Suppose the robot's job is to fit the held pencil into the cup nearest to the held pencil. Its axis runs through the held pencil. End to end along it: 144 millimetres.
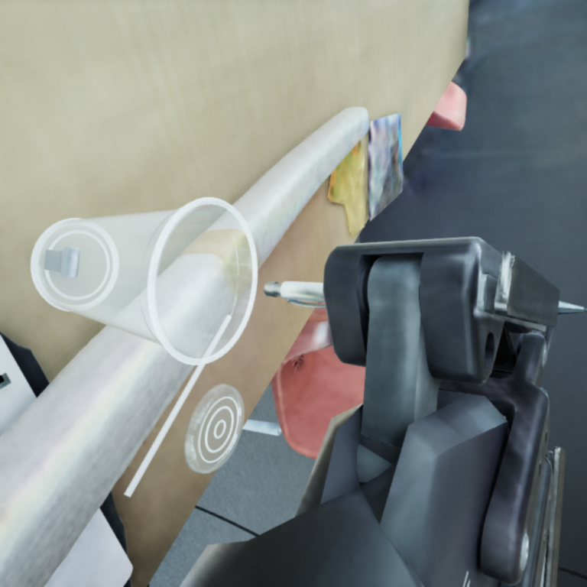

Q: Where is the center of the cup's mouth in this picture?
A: [214, 282]
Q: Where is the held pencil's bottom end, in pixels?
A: [267, 288]
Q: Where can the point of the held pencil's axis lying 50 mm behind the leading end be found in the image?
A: [350, 293]
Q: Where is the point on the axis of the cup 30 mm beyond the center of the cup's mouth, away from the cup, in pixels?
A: [260, 288]
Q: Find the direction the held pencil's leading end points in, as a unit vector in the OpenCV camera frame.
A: [-0.82, -0.05, 0.57]
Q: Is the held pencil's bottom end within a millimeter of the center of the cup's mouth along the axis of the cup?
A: No
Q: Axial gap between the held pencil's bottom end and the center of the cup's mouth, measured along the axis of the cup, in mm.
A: 30 mm
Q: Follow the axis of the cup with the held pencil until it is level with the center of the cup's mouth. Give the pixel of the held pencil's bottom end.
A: [222, 283]
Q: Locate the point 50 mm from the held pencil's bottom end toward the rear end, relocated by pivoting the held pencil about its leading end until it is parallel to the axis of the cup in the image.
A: [355, 300]
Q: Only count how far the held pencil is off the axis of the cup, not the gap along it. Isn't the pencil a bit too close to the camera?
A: No
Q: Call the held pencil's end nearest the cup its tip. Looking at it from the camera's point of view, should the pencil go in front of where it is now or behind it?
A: front
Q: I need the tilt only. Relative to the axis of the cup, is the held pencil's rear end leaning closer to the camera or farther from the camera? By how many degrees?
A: Closer, 8.8°
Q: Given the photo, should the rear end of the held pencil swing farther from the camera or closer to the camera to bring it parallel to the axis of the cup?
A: Farther
